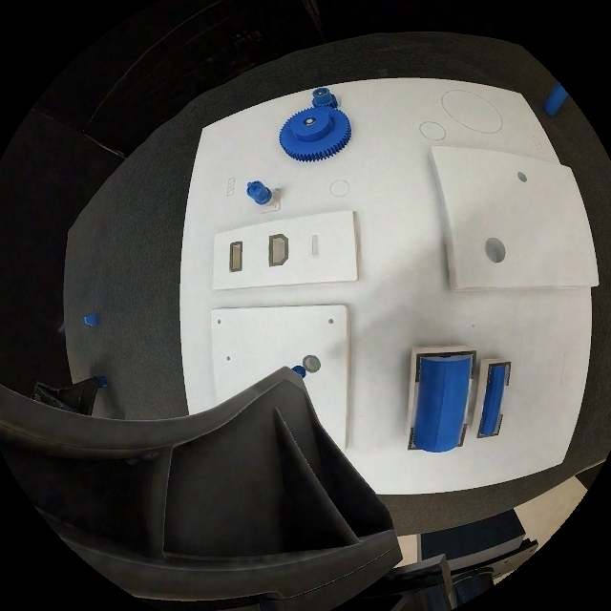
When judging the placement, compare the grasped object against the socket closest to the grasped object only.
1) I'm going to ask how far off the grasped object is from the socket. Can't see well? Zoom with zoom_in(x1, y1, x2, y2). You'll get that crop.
zoom_in(250, 330, 350, 430)
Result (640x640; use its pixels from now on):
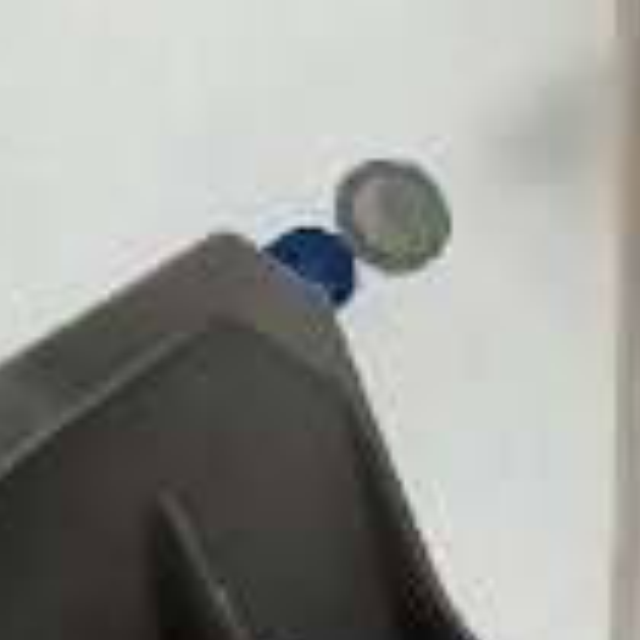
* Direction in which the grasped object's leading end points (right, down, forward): [0.32, 0.02, 0.95]
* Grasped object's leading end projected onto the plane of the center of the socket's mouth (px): (405, 201)
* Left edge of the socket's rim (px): (351, 214)
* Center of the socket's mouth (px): (391, 217)
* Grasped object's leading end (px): (314, 270)
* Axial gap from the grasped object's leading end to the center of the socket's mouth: 28.8 mm
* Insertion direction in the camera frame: [0.31, 0.02, 0.95]
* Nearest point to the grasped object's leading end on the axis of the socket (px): (297, 288)
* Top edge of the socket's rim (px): (391, 176)
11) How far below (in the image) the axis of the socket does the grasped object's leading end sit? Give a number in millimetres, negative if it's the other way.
-1.8
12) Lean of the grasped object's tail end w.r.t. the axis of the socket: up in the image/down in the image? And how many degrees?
Hard to tell from this view: somewhere between 14 deg up and 37 deg down. I'd look again from closer, or from another side.
